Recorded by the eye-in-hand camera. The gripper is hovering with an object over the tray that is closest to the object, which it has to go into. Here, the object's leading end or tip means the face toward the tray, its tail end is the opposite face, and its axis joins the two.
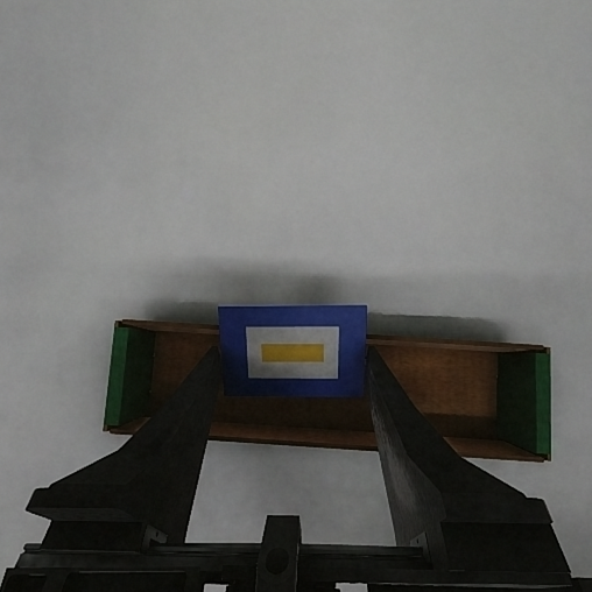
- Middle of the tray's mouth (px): (328, 389)
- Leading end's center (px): (292, 351)
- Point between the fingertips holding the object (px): (292, 351)
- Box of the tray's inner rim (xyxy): [117, 323, 536, 457]
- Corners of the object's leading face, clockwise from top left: (219, 305), (366, 304), (362, 394), (225, 394)
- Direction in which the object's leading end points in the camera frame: [0.04, -0.24, 0.97]

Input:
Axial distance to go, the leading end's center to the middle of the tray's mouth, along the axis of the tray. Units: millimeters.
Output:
Hard to tell from nearly end-on: about 8 to 26 mm. A look from the side would help.
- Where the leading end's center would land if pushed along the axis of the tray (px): (293, 351)

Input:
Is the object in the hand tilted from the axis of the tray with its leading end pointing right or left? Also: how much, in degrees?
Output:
2 deg right

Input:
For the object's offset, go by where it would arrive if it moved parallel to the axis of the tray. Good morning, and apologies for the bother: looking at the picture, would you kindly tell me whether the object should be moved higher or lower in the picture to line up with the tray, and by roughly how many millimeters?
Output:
Lower, by 19.5 mm

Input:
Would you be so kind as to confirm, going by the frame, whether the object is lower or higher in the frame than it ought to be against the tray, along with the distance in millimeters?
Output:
Higher, 19.5 mm

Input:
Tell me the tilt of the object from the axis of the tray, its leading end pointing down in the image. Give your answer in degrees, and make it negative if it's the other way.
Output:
-19

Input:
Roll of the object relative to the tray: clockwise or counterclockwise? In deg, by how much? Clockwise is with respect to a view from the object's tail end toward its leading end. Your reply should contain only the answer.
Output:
4 deg counterclockwise

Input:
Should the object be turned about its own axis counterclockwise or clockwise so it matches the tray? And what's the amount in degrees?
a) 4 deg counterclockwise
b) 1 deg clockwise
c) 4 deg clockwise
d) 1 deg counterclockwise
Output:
c
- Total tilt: 19 deg
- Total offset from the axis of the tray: 26.7 mm
